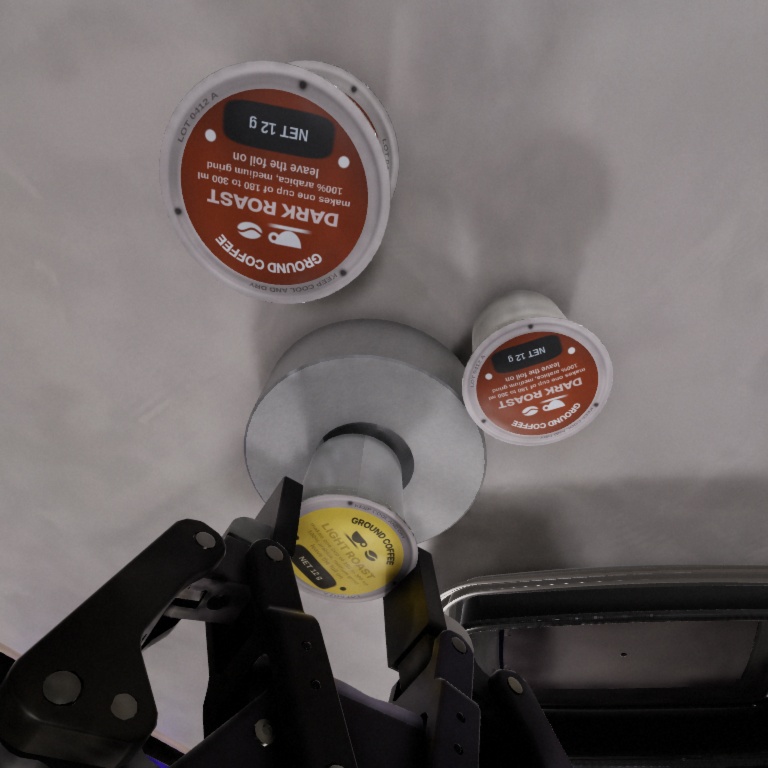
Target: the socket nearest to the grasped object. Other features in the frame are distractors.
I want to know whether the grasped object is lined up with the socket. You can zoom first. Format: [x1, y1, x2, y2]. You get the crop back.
[270, 350, 470, 550]
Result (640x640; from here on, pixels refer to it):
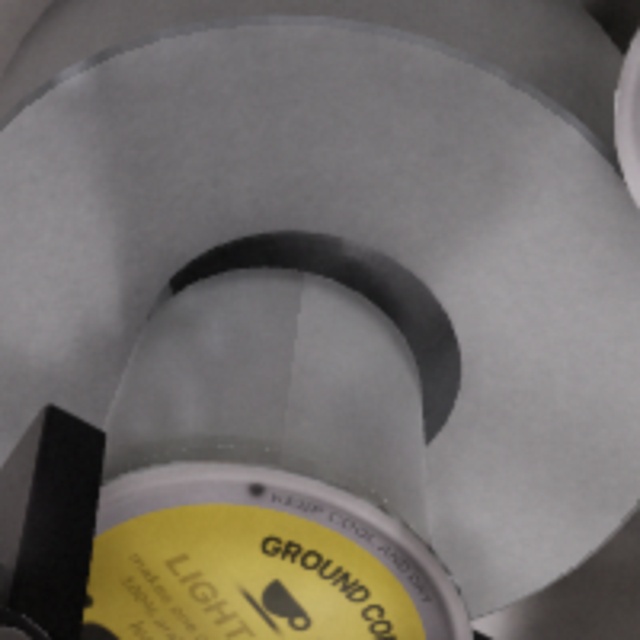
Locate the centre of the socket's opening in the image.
(300, 365)
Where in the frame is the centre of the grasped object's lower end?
(275, 383)
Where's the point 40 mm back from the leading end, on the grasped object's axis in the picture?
(239, 616)
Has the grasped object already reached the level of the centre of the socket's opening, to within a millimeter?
Yes
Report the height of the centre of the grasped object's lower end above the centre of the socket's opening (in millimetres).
1 mm
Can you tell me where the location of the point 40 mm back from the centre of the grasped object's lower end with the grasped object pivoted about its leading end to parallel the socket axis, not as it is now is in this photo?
(236, 615)
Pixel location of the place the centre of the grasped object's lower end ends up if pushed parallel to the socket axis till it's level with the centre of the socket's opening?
(276, 380)
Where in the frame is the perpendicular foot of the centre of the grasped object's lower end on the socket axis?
(300, 368)
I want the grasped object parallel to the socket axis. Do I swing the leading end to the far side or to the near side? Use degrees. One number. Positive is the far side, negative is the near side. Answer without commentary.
0
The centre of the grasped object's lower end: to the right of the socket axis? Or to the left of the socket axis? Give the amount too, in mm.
Left, 3 mm
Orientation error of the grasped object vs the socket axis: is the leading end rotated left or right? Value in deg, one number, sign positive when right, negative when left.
0
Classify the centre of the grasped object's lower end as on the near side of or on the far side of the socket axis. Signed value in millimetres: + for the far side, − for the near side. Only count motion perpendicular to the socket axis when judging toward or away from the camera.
3
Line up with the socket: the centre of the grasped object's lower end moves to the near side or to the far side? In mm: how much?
Near side, 3 mm
